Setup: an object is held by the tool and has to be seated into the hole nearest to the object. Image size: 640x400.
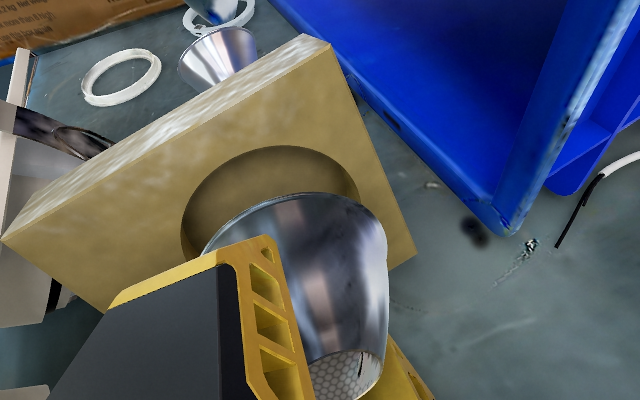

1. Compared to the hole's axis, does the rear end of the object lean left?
Yes
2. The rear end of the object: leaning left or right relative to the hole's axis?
Left
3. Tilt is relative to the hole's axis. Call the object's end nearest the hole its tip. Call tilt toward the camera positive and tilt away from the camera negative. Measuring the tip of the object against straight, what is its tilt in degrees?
+3°
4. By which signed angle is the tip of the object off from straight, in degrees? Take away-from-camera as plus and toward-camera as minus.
-3°
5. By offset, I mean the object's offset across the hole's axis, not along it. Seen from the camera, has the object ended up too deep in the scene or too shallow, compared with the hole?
Too deep
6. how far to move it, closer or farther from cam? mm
closer, 8.4 mm
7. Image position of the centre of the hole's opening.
(277, 231)
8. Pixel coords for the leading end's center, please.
(296, 274)
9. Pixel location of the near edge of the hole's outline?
(246, 151)
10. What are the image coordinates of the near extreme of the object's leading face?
(267, 199)
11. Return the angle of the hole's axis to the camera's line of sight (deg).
36
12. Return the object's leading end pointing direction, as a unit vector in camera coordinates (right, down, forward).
[-0.29, -0.54, 0.79]
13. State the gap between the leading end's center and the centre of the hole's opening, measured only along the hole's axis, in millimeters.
19.5
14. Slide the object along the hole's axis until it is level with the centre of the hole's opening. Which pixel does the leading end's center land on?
(285, 245)
